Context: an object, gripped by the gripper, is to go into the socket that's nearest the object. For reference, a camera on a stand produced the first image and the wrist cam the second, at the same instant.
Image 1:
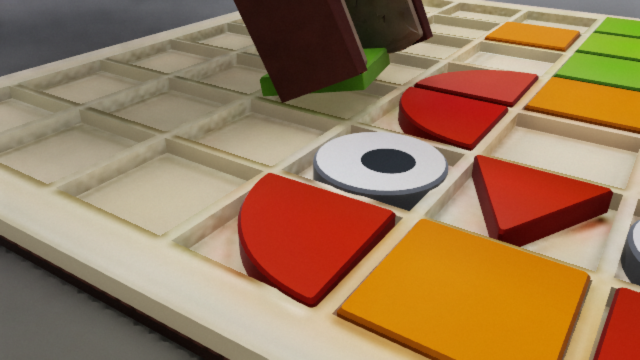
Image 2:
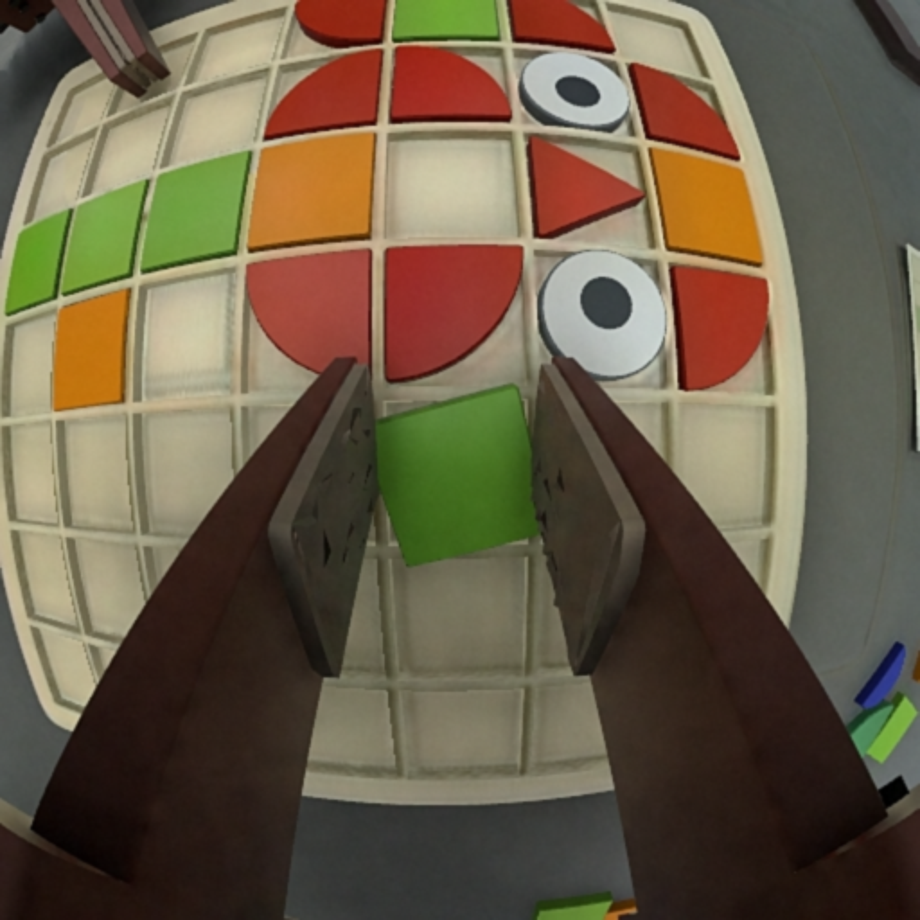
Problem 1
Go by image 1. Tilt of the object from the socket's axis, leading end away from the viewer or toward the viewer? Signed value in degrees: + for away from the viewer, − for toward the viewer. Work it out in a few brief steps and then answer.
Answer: Leading end at (329, 79)
10 mm back along its center line: (323, 39)
If it were straight, that would be at (329, 40)
The difference has a component of 1.1 px away from the viewer
At about 1.08 px/mm, that's 1.1 / 1.08 = 1.0 mm
Its rear end leans asin(1.0 / 10) = 6° that way, so its leading end points toward the viewer
Final answer: -6
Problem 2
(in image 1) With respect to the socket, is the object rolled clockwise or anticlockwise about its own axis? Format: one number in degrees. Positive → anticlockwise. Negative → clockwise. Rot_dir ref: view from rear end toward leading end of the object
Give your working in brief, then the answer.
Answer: Across its leading end, its midline runs from (282, 82) to (378, 75)
Matched to the socket, that would run from (288, 79) to (373, 78)
So it's rolled about 14° anticlockwise
Final answer: 14
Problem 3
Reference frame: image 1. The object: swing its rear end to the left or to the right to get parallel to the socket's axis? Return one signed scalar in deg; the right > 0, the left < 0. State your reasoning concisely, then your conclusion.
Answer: Leading end at (329, 79)
10 mm back along its center line: (323, 39)
If it were straight, that would be at (329, 40)
The difference has a component of 6.5 px to the left
At about 4.04 px/mm, that's 6.5 / 4.04 = 1.6 mm
Its rear end leans asin(1.6 / 10) = 9° that way, so its leading end points to the right
Final answer: 9
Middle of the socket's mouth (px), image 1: (328, 91)
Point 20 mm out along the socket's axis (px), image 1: (330, 12)
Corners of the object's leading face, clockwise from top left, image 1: (261, 96), (300, 70), (390, 63), (364, 90)
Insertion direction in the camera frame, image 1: [-0.01, 0.87, 0.49]
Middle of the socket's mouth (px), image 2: (456, 473)
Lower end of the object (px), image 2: (458, 474)
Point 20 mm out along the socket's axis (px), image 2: (458, 487)
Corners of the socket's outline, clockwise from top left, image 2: (382, 400), (528, 398), (528, 544), (387, 547)
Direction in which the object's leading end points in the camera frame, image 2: [-0.02, -0.25, 0.97]
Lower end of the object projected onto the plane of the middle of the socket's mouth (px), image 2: (458, 472)
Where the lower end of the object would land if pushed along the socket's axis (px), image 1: (328, 92)
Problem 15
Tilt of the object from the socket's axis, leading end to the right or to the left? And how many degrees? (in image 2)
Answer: 0°
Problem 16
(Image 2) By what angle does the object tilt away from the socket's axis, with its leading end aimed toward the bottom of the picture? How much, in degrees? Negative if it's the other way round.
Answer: -11
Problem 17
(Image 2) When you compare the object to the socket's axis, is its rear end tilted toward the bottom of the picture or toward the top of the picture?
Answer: Down
